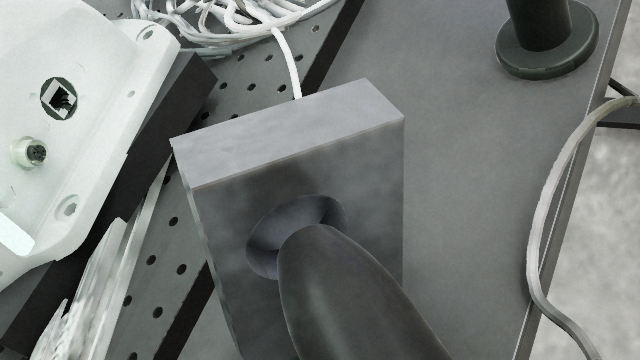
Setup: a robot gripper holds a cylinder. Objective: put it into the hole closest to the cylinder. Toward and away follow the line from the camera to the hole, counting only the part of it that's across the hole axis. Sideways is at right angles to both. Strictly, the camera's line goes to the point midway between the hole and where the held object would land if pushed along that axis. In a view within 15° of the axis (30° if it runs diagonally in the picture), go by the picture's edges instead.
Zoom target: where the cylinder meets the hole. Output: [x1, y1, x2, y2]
[180, 90, 450, 360]
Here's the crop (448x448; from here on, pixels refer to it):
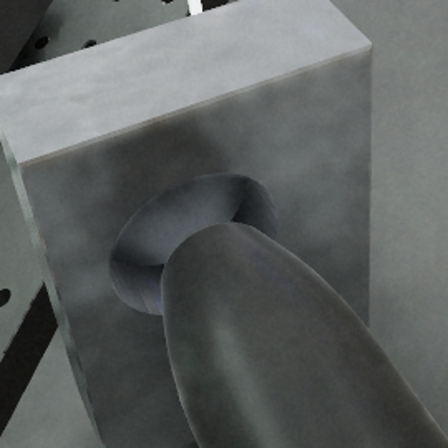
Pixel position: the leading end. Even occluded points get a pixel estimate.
(212, 264)
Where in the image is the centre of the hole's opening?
(196, 247)
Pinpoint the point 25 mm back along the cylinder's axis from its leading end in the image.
(258, 343)
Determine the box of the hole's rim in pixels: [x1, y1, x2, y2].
[108, 173, 277, 314]
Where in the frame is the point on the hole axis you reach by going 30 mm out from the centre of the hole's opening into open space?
(255, 347)
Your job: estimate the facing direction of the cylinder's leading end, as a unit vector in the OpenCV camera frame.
[-0.38, -0.55, 0.75]
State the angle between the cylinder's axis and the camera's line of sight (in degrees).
47
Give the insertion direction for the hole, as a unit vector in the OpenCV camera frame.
[-0.40, -0.57, 0.71]
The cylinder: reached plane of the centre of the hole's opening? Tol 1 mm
yes
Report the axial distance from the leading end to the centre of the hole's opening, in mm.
0.9
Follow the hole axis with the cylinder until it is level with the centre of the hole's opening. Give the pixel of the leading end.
(211, 261)
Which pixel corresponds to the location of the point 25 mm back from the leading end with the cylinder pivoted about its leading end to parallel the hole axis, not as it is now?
(261, 346)
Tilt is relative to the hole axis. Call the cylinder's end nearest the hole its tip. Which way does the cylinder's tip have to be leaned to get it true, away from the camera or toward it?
Toward
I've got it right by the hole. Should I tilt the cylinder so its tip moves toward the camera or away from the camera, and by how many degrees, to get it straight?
Tip toward the camera, 3°
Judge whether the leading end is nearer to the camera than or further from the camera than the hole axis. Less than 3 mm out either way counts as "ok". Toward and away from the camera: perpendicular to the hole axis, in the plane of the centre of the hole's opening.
further
